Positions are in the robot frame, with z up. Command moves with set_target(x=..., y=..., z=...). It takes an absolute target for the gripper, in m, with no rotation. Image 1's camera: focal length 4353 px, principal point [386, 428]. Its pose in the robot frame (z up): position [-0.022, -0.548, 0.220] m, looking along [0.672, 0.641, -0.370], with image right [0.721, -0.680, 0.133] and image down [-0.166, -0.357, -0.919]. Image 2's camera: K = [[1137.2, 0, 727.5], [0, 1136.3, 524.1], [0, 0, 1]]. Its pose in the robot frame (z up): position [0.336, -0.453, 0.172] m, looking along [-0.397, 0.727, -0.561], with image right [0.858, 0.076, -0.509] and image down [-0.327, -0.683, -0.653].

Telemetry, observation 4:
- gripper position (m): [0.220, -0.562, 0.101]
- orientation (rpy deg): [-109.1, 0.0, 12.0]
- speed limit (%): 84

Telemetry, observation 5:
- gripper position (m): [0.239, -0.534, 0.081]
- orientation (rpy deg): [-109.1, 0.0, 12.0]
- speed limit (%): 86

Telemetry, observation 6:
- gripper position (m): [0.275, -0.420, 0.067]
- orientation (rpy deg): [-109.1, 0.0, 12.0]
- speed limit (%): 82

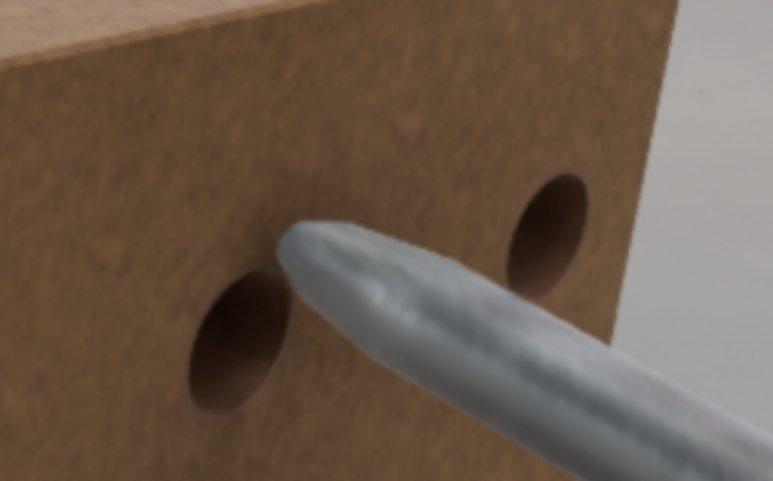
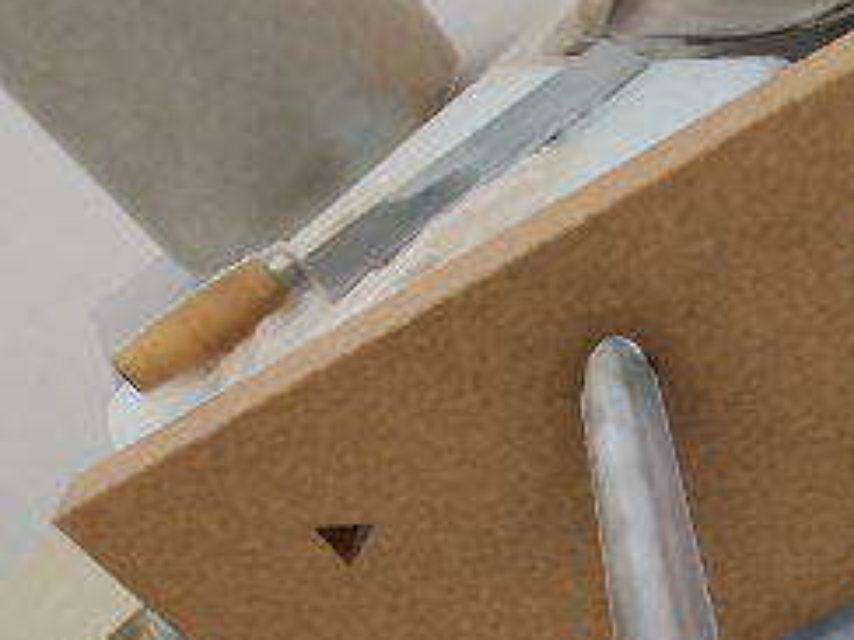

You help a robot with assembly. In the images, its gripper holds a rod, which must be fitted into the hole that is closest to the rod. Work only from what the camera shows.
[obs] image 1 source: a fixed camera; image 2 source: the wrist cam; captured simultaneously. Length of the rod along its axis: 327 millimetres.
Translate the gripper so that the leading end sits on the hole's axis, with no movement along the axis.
set_target(x=0.271, y=-0.421, z=0.057)
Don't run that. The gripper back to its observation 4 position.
set_target(x=0.220, y=-0.562, z=0.101)
